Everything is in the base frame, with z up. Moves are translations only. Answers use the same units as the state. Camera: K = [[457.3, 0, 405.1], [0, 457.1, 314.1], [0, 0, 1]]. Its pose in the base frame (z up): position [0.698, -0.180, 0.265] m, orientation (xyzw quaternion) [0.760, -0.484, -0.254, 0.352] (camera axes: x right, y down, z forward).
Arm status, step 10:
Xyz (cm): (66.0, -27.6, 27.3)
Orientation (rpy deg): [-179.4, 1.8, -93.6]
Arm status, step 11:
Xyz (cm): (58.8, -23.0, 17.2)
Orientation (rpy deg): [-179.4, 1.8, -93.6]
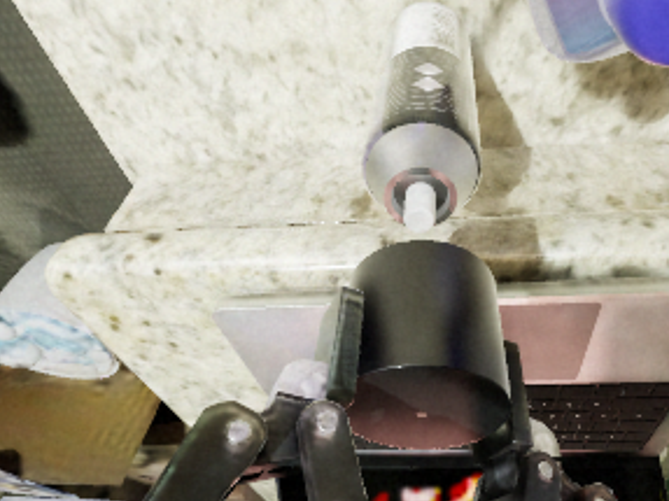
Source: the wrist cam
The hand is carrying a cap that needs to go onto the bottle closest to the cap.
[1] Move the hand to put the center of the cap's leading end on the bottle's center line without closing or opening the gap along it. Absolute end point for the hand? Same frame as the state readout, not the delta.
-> (59.3, -22.6, 17.2)

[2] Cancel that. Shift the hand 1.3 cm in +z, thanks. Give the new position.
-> (58.8, -23.0, 18.5)
